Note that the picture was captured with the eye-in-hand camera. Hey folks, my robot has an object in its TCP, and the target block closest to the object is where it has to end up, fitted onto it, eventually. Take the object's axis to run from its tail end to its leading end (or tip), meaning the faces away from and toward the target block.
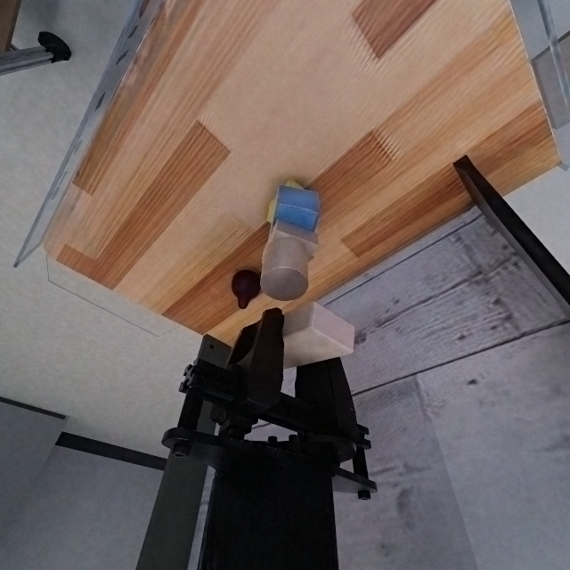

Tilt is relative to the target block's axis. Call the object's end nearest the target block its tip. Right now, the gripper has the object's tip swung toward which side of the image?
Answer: Right

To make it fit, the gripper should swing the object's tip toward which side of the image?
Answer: Left

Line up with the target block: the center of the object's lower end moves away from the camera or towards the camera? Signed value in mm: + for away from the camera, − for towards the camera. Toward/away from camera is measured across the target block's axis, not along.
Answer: -5.5

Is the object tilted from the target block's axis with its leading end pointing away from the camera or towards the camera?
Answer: towards

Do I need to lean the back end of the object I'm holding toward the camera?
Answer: Yes.

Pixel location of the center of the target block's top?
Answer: [284, 285]

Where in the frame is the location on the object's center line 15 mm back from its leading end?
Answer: [289, 353]

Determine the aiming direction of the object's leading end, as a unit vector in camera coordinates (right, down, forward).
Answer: [0.18, -0.81, 0.56]

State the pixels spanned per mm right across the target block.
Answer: 1.7

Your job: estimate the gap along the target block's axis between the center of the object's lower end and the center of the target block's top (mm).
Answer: 27.5 mm

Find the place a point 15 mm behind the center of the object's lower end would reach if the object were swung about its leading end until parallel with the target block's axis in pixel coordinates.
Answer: [294, 351]

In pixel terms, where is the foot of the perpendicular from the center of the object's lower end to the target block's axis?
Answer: [282, 321]

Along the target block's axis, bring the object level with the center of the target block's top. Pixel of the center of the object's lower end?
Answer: [295, 292]
